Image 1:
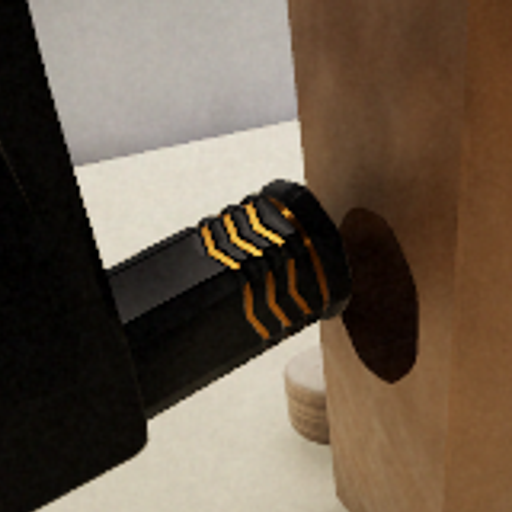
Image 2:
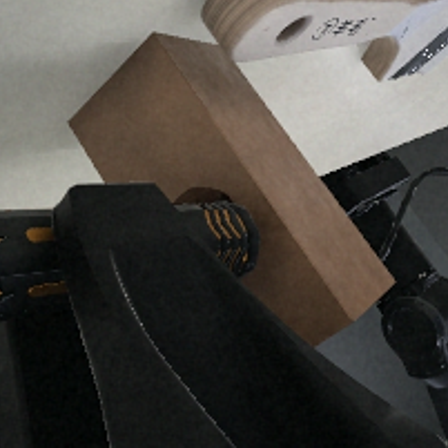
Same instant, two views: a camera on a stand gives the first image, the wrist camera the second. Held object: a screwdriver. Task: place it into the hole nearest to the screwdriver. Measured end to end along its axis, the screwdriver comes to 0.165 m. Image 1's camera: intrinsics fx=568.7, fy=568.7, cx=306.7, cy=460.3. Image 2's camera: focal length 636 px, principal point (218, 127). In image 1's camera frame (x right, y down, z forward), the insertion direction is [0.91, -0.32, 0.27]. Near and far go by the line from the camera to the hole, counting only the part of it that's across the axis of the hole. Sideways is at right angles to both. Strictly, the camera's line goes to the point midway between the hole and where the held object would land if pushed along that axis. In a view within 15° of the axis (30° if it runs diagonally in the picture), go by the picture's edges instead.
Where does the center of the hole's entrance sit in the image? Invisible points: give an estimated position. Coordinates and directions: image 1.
(371, 299)
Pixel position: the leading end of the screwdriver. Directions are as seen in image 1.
(314, 246)
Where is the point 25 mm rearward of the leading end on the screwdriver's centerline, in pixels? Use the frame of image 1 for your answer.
(157, 333)
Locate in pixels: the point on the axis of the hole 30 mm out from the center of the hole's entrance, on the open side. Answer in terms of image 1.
(159, 359)
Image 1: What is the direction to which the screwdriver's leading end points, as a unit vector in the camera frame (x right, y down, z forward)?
[0.81, -0.54, 0.23]
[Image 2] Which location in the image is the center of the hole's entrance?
(204, 233)
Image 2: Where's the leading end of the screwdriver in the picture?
(230, 241)
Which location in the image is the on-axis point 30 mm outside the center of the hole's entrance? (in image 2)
(133, 255)
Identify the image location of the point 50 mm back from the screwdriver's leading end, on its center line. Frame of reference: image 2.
(52, 259)
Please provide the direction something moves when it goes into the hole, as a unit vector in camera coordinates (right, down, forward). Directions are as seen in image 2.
[0.48, -0.02, 0.88]
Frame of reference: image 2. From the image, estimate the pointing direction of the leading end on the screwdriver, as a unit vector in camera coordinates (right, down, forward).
[0.66, 0.07, 0.75]
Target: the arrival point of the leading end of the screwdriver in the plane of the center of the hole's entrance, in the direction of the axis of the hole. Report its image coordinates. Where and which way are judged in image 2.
(239, 238)
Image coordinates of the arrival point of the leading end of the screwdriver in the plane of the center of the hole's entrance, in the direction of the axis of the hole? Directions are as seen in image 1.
(343, 239)
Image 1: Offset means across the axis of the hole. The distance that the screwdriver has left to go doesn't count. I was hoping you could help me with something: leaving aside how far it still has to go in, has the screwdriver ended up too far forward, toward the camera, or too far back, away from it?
back
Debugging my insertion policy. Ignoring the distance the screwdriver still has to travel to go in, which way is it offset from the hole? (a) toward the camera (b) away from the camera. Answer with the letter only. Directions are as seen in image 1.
b
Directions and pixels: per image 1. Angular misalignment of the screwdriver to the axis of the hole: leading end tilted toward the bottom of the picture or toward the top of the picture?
Up
